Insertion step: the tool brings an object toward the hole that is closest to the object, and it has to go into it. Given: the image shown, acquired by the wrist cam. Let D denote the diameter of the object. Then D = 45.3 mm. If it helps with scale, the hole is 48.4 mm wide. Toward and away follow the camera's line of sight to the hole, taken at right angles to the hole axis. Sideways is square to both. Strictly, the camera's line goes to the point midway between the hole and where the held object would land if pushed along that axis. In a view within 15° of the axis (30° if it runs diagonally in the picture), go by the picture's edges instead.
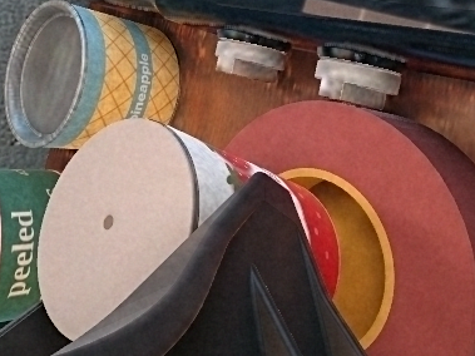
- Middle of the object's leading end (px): [269, 260]
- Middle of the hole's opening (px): [307, 261]
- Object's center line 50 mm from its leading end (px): [146, 231]
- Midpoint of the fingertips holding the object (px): [190, 223]
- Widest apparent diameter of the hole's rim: 180 px
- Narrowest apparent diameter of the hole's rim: 138 px
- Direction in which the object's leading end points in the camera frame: [0.58, 0.40, 0.71]
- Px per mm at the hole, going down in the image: 3.7
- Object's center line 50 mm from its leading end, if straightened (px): [129, 284]
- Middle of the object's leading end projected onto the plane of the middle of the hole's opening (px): [291, 256]

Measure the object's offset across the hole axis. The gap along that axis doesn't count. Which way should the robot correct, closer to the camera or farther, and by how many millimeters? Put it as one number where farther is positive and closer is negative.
-5.3 mm

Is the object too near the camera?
No

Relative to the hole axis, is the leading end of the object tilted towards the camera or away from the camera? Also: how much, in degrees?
Away, 7°

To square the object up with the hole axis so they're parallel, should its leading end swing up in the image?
Yes

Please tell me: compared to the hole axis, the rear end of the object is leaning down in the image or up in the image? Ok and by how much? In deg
Up, 12°
